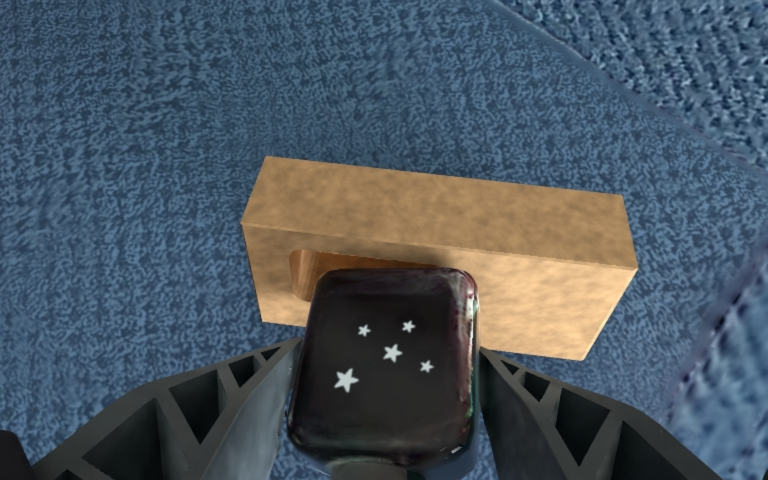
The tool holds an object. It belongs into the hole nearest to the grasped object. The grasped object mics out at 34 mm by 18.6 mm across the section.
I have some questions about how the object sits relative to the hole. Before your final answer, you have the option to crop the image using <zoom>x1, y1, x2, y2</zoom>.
<zoom>190, 60, 610, 480</zoom>
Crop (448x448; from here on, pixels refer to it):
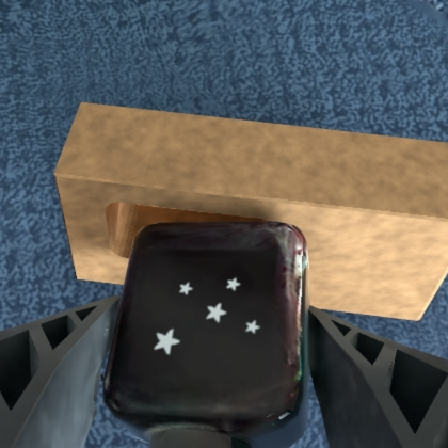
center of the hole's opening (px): (188, 239)
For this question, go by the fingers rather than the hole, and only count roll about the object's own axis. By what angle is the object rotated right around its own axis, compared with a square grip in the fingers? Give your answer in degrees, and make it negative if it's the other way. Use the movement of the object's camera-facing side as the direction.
-12
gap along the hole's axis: 4.0 mm
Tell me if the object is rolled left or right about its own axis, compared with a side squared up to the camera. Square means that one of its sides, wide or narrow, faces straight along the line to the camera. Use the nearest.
left
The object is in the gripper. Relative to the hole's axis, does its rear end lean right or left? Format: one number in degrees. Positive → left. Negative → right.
-1
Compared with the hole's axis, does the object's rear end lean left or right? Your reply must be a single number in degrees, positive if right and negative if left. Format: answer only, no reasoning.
+1
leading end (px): (224, 245)
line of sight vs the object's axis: 59°
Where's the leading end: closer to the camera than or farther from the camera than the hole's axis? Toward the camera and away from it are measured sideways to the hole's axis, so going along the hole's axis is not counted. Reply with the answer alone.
closer
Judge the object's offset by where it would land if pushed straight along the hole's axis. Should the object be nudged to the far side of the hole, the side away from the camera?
Yes
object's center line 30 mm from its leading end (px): (207, 392)
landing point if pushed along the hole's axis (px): (226, 229)
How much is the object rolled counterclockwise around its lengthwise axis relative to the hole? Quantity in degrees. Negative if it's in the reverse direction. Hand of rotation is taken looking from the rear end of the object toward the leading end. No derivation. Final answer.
+13
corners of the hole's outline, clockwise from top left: (103, 200), (276, 220), (265, 274), (111, 256)
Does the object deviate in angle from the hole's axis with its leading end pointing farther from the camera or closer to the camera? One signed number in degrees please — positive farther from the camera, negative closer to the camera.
-6
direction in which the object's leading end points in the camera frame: [0.11, -0.81, 0.58]
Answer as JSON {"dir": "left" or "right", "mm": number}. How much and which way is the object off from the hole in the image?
{"dir": "right", "mm": 7.5}
